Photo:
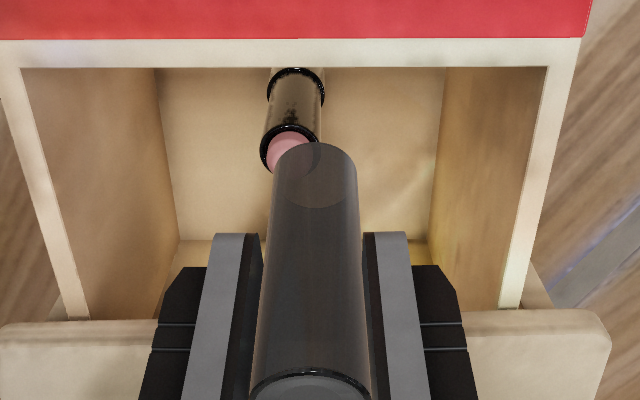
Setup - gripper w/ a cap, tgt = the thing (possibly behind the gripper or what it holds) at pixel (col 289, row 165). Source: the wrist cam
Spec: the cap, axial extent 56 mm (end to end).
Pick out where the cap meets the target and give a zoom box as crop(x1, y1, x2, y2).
crop(220, 50, 460, 290)
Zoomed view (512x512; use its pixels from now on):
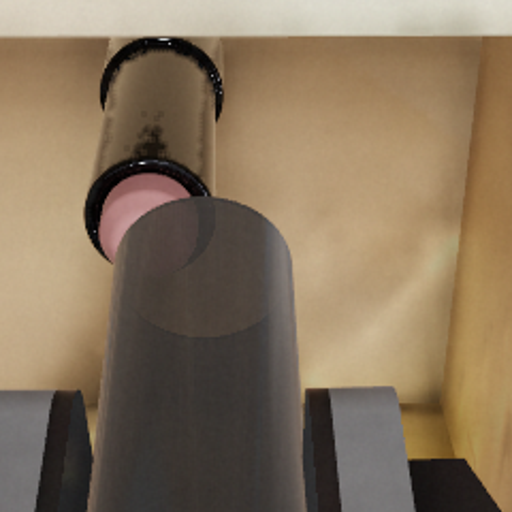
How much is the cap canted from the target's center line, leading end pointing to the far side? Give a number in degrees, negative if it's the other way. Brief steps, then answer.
If it were straight, the cap would be seen about 29° from end-on
It's seen about 37° from end-on
Its tail end leans 37 - 29 = 8° to the far side, so its leading end points to the near side
=> -8
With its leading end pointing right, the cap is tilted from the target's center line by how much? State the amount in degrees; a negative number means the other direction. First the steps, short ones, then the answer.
Leading end at (203, 270)
30 mm back along its center line: (198, 481)
If it were straight, that would be at (203, 448)
The difference has a component of 3.5 px left
At about 11.89 px/mm, that's 3.5 / 11.89 = 0.3 mm
Its tail end leans asin(0.3 / 30) = 1° that way, so its leading end points right
=> 1
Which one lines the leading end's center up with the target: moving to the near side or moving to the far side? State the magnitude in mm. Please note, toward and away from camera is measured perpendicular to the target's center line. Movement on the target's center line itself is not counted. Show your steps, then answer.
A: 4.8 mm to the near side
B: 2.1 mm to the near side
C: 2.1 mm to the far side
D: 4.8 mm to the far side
Leading end at (203, 270), target at (147, 246)
Gap along the axis ≈ 13.7 mm
Pushed straight on, it lands at (203, 211)
Its miss has a component of 37.4 px to the near side
Scale that way ≈ 7.74 px/mm
Offset = 37.4 / 7.74 = 4.8 mm
=> D
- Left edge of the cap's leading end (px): (114, 266)
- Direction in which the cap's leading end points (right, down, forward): [0.01, -0.63, 0.78]
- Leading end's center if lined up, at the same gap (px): (142, 307)
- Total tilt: 7°
